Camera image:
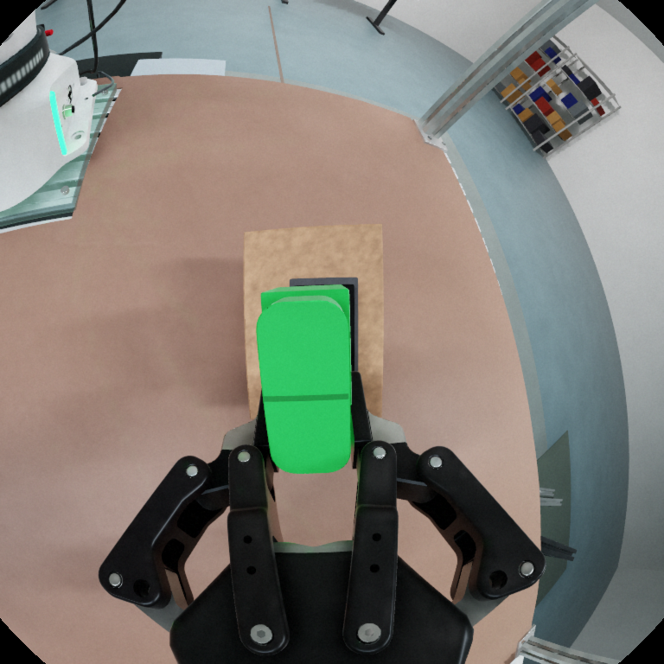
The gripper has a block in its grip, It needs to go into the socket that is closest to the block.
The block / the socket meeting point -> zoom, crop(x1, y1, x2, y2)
crop(200, 210, 410, 420)
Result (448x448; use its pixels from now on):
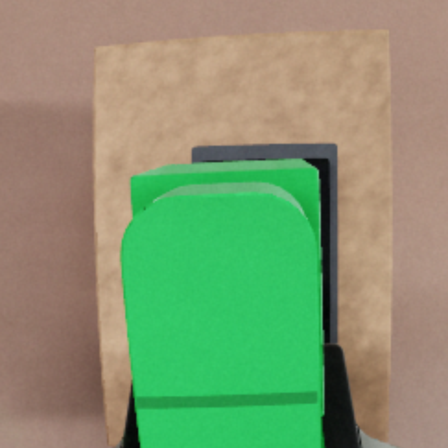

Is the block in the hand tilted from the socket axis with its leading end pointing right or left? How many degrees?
left, 9.9 degrees

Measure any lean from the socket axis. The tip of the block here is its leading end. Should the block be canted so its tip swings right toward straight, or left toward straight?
Right

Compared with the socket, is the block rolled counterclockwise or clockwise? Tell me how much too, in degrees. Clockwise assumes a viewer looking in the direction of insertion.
counterclockwise, 1.1 degrees

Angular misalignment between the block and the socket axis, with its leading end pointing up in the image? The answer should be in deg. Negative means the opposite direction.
+5.5

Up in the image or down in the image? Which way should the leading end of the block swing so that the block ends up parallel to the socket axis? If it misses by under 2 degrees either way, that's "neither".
down

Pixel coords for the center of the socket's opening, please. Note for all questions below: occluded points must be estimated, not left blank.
x=264, y=282

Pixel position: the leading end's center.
x=239, y=300

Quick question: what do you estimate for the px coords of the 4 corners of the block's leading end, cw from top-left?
x=162, y=165, x=304, y=158, x=311, y=423, x=182, y=427

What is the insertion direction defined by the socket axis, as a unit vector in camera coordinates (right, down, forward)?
[0.14, -0.10, 0.98]

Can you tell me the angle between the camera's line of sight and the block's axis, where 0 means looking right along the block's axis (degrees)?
14.9 degrees

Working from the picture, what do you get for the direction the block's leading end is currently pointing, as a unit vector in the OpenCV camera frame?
[-0.03, -0.19, 0.98]

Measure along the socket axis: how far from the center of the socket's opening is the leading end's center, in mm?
Unclear when looking along the axis: probably 23 to 42 mm. A side view would help.

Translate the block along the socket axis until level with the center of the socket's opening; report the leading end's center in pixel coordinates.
x=264, y=282
